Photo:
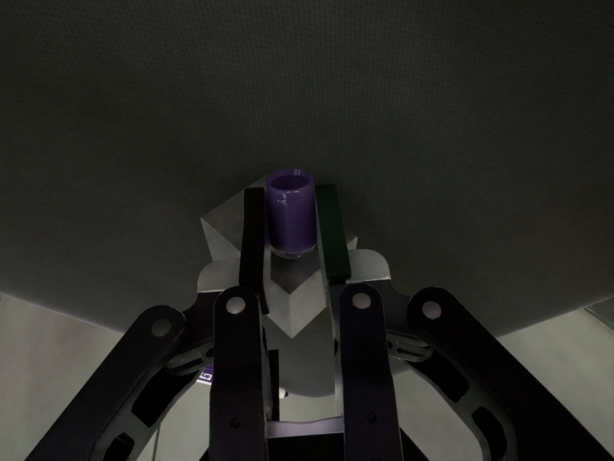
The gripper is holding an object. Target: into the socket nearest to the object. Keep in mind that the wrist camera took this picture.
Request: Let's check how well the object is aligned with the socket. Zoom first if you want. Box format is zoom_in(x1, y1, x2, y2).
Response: zoom_in(170, 110, 350, 290)
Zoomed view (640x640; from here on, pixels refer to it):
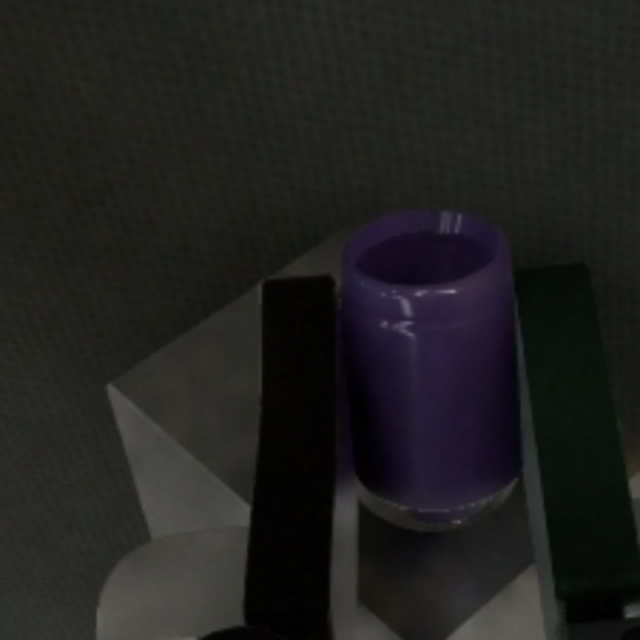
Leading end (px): (442, 497)
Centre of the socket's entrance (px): (433, 461)
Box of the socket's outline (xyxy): [348, 396, 519, 531]
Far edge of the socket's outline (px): (431, 396)
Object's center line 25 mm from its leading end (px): (427, 290)
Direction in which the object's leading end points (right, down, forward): [0.04, 0.80, 0.59]
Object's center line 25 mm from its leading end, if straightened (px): (436, 332)
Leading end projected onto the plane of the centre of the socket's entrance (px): (443, 516)

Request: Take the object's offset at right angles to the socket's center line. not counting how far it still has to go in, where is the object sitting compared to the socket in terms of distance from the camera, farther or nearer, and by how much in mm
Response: nearer, 7.5 mm

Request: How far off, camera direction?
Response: 7.5 mm too close to the camera.

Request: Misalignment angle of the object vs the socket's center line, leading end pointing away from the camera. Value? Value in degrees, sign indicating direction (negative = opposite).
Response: -14.4

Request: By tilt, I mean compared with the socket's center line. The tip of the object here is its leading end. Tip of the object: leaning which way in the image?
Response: Right

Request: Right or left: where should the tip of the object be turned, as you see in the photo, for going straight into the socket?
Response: left
